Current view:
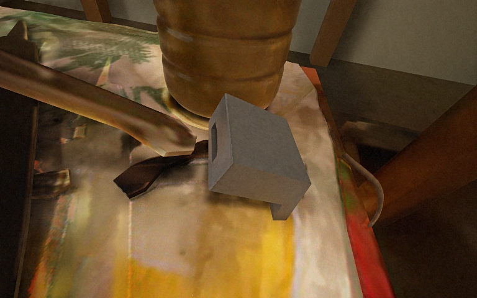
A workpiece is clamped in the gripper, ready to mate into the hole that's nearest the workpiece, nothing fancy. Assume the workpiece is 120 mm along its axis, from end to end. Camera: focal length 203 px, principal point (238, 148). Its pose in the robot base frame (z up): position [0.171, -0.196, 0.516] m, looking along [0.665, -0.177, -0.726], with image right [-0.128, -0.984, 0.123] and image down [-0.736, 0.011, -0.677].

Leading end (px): (195, 144)
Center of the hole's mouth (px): (214, 140)
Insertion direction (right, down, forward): [0.86, 0.27, 0.43]
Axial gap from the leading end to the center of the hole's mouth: 7 mm
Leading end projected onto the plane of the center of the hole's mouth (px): (214, 149)
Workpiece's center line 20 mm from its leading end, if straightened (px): (137, 127)
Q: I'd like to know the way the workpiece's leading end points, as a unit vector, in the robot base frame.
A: [0.00, -0.88, -0.47]
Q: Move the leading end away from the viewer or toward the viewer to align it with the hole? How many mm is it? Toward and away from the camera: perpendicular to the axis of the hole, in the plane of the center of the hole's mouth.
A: 3 mm away
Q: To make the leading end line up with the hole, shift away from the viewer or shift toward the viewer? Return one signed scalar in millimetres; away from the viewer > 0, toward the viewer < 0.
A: 3
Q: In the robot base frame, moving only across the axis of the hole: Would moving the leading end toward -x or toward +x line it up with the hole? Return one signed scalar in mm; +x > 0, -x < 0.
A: 5
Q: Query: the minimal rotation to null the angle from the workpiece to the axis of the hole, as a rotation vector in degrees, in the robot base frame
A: [-6, 1, -1]
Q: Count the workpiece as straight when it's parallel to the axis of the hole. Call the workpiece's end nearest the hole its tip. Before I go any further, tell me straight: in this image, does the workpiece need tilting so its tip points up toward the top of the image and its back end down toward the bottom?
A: Yes
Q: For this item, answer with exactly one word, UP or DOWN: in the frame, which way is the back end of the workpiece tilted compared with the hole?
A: UP
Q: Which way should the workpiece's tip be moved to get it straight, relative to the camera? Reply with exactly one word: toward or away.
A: toward
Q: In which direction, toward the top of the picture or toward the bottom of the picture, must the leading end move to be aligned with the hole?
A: Up
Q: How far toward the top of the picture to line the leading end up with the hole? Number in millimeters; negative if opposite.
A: 4
